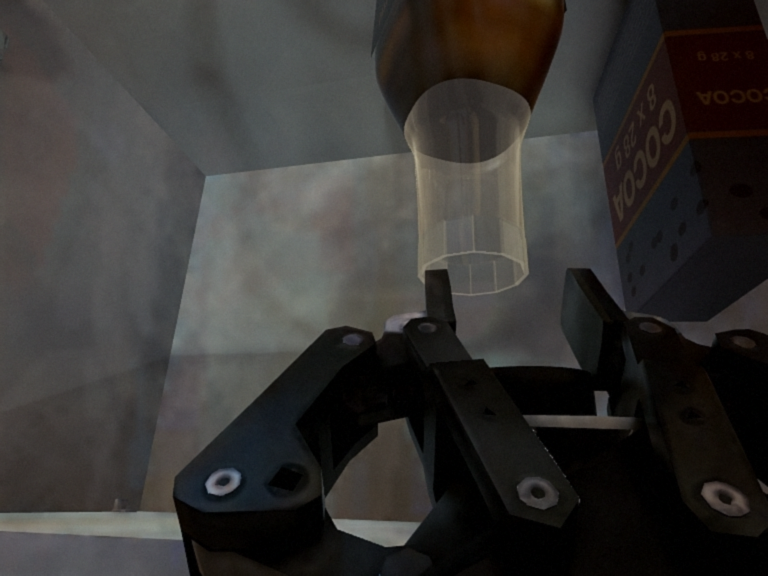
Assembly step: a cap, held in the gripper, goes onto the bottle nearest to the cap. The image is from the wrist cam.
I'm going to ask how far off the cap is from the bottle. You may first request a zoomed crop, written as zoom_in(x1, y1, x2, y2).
zoom_in(270, 110, 620, 460)
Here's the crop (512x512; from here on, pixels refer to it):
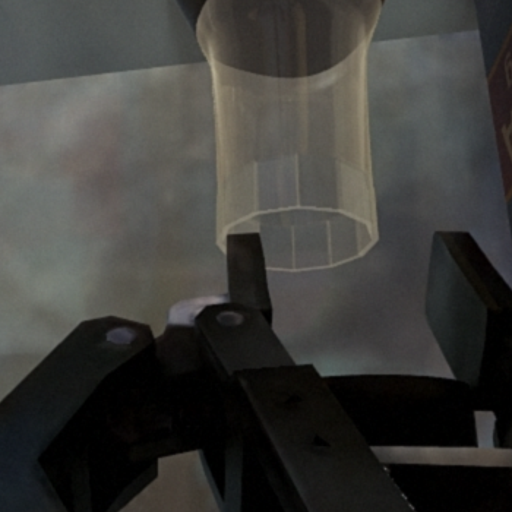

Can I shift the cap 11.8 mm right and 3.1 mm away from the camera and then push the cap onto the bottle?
No. That move goes the wrong way. Tilt the cap's rear end 5° toward the camera, pivoting on its leading end. Move the cap 11.8 mm left and 3.1 mm away from the camera. Then slide it straight on.

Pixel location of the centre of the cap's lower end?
(360, 390)

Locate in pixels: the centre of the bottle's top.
(295, 242)

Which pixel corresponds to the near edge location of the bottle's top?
(291, 206)

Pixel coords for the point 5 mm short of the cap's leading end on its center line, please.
(362, 415)

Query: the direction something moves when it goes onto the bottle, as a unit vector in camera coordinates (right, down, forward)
[0.03, -0.92, 0.38]

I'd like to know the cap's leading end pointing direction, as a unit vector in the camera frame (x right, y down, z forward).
[0.01, -0.96, 0.30]

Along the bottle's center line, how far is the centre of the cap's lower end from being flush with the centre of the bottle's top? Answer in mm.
34.0 mm

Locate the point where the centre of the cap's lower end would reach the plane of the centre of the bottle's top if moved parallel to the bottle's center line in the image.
(350, 233)
